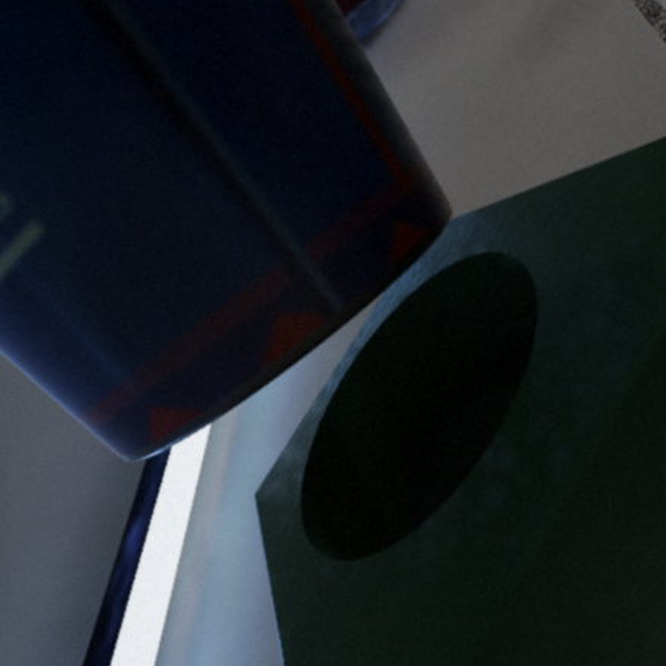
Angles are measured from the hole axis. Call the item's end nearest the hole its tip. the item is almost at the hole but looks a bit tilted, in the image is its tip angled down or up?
its tip is angled down.
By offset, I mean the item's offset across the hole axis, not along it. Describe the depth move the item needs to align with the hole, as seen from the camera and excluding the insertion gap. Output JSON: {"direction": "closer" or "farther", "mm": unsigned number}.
{"direction": "farther", "mm": 4}
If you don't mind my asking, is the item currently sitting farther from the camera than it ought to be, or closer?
closer
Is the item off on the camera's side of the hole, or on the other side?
the camera's side
